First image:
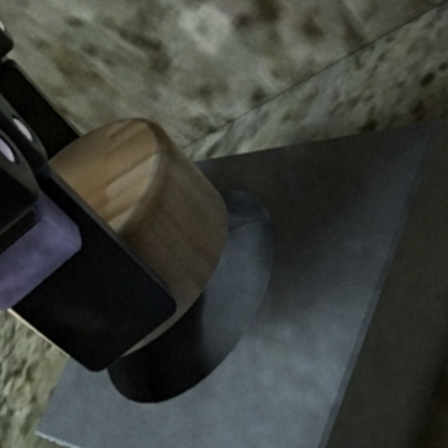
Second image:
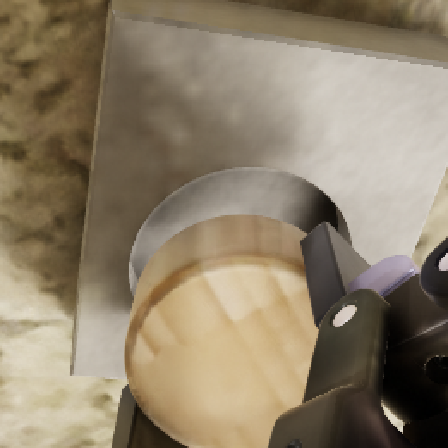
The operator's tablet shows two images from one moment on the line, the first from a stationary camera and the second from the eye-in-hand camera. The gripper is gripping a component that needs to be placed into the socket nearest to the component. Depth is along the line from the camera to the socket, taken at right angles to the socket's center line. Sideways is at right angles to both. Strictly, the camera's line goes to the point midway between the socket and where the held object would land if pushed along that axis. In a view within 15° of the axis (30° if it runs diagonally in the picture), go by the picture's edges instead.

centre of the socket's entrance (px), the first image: (182, 292)
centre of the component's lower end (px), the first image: (138, 269)
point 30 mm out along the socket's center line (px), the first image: (77, 225)
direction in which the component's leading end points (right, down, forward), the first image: [0.56, 0.54, 0.62]
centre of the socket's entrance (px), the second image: (241, 270)
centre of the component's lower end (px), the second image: (240, 312)
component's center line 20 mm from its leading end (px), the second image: (242, 359)
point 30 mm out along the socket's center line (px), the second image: (262, 349)
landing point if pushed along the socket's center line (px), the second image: (234, 288)
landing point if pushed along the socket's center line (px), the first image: (170, 289)

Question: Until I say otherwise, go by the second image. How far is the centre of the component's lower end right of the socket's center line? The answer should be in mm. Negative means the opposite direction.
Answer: -2.8

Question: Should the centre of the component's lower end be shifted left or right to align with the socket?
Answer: right

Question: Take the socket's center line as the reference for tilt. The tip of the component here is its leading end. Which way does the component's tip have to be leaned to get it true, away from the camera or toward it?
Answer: Toward

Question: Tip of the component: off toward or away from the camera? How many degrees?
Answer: Away, 8°

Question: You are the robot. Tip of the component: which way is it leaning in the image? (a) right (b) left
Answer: a

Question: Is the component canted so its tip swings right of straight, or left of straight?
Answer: Right

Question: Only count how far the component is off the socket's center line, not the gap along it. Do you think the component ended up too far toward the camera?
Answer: No

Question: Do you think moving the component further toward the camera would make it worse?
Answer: No

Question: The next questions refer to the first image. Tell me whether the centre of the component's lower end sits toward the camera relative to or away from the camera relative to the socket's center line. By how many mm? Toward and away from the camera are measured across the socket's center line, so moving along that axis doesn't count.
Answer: away, 5.3 mm

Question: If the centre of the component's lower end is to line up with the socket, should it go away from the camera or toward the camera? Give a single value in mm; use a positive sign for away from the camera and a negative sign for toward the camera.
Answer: -5.3
